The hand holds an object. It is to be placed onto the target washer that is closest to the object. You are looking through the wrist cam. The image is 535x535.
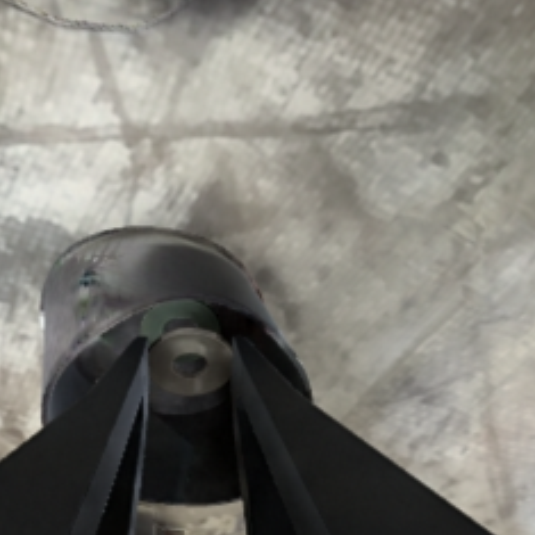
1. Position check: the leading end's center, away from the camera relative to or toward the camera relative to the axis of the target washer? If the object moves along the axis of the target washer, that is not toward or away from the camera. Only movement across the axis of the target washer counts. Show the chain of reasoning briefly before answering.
Leading end at (190, 360), target washer at (181, 332)
Gap along the axis ≈ 23.5 mm
Pushed straight on, it lands at (188, 307)
Its miss has a component of 24.4 px toward the camera
Scale that way ≈ 2.54 px/mm
Offset = 24.4 / 2.54 = 9.6 mm
So: toward

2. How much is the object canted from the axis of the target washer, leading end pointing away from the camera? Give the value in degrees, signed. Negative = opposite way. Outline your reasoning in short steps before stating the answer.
If it were straight, the object would be seen about 42° from end-on
It's seen about 48° from end-on
Its tail end leans 48 - 42 = 6° away from the camera, so its leading end points toward the camera
So: -6

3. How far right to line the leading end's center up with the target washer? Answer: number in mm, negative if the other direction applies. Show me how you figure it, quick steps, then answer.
Leading end at (190, 360), target washer at (181, 332)
Gap along the axis ≈ 23.5 mm
Pushed straight on, it lands at (188, 307)
Its miss has a component of 7.3 px right
Scale that way ≈ 3.12 px/mm
Offset = 7.3 / 3.12 = 2.3 mm
So: -2.3
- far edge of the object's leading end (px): (190, 389)
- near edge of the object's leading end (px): (189, 327)
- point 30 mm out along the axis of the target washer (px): (182, 406)
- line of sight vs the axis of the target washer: 39°
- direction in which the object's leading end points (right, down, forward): [-0.02, -0.51, 0.86]
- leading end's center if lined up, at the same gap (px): (182, 387)
